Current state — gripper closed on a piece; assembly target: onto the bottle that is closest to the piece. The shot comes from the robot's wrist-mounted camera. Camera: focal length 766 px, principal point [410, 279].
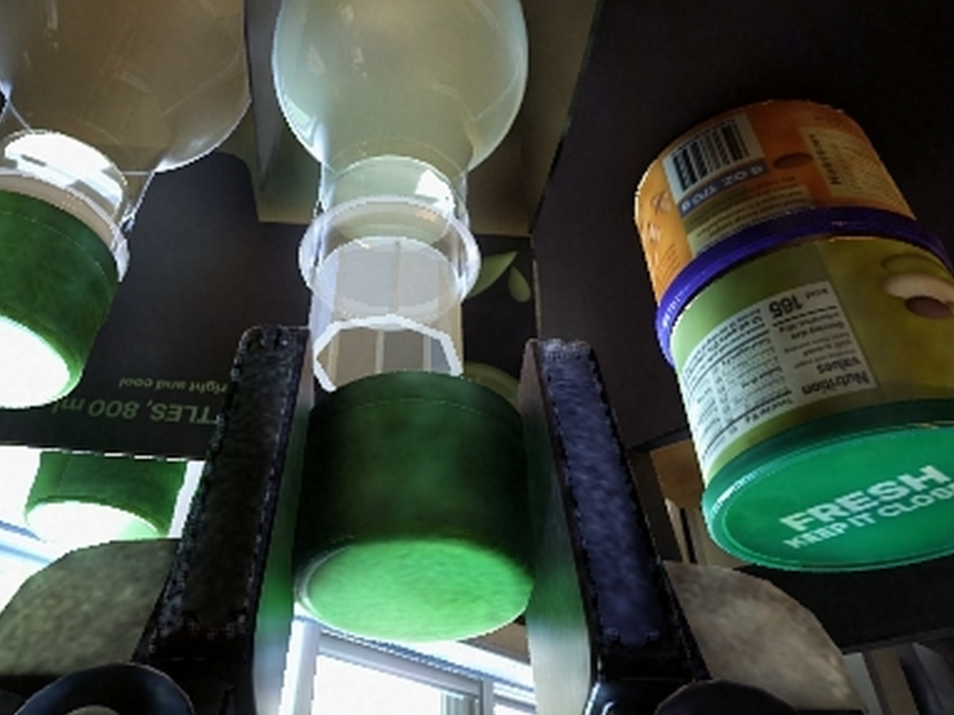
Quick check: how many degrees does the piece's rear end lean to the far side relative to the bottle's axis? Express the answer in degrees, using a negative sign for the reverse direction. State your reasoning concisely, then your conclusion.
Leading end at [414, 444]
10 mm back along its center line: [413, 524]
If it were straight, that would be at [412, 528]
The difference has a component of 4.1 px to the near side
At about 4.08 px/mm, that's 4.1 / 4.08 = 1.0 mm
Its rear end leans asin(1.0 / 10) = 6° that way, so its leading end points to the far side
=> -6
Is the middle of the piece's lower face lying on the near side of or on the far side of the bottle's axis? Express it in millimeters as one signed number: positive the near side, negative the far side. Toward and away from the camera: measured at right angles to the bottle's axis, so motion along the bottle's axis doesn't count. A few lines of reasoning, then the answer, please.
Leading end at [414, 444], bottle at [384, 363]
Gap along the axis ≈ 14.4 mm
Pushed straight on, it lands at [416, 342]
Its miss has a component of 22.4 px to the near side
Scale that way ≈ 4.62 px/mm
Offset = 22.4 / 4.62 = 4.8 mm
=> 4.8
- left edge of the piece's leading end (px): [300, 440]
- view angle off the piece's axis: 55°
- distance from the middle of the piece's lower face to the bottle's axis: 6.3 mm
